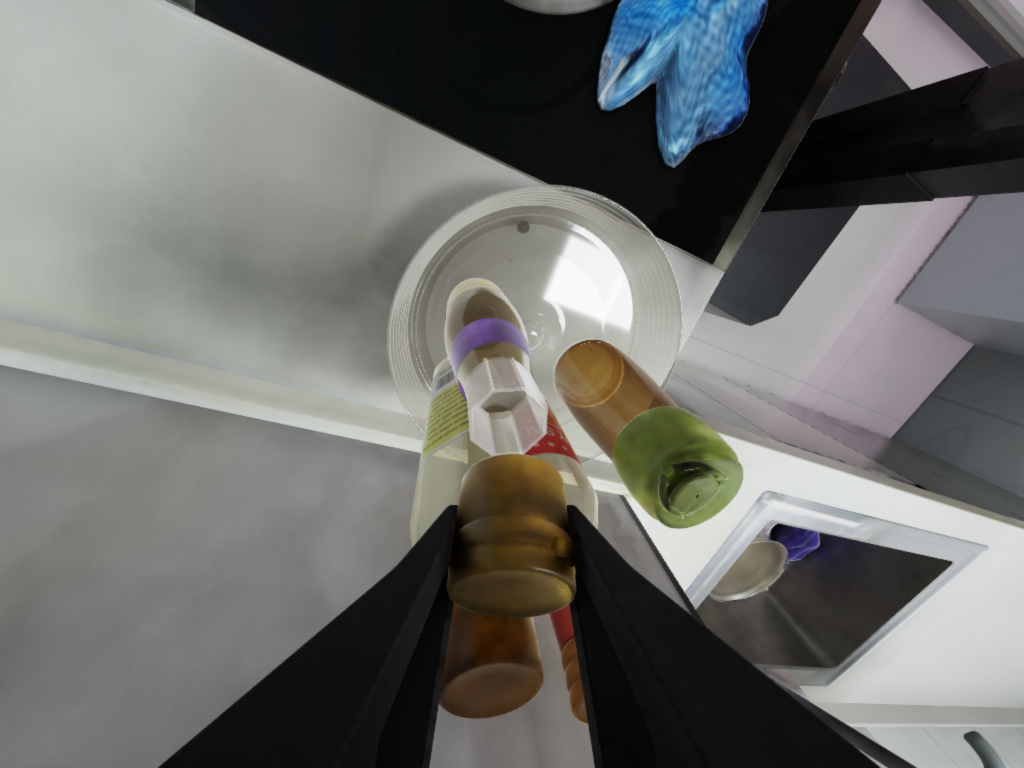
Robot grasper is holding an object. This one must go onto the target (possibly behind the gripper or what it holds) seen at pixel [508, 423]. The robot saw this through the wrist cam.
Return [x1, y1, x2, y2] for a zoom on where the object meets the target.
[390, 340, 680, 630]
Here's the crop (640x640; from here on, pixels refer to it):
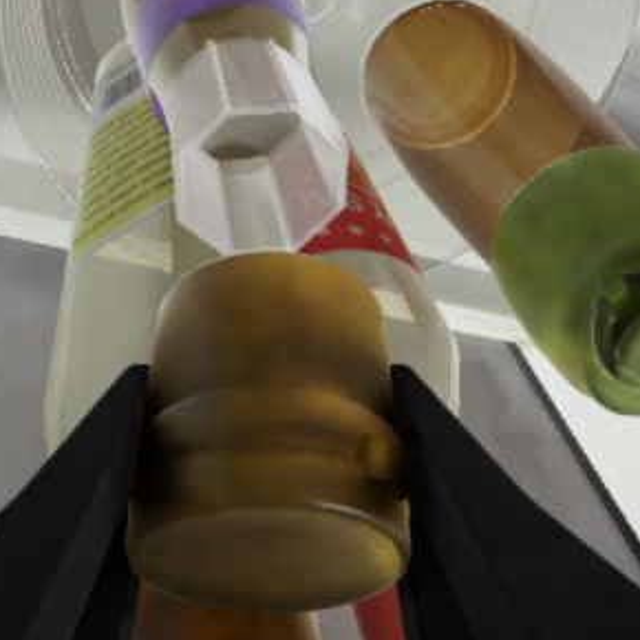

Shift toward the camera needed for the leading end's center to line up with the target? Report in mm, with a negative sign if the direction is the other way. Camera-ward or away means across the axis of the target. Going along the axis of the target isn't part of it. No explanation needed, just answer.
17.7

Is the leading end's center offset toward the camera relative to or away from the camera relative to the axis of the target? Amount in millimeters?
17.7 mm away

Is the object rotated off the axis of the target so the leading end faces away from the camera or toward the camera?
Toward

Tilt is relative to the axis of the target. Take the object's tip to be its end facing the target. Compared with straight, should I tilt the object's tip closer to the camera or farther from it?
Farther from the camera.
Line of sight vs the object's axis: 55 deg
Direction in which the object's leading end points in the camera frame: [0.01, -0.61, 0.79]
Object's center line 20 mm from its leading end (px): (269, 454)

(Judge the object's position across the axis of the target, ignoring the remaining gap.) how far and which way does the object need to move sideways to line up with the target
3.7 mm right

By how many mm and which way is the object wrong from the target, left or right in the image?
3.7 mm left
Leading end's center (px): (271, 322)
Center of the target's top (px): (262, 184)

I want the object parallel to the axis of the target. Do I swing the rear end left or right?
Right

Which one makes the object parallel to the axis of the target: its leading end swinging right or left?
Left
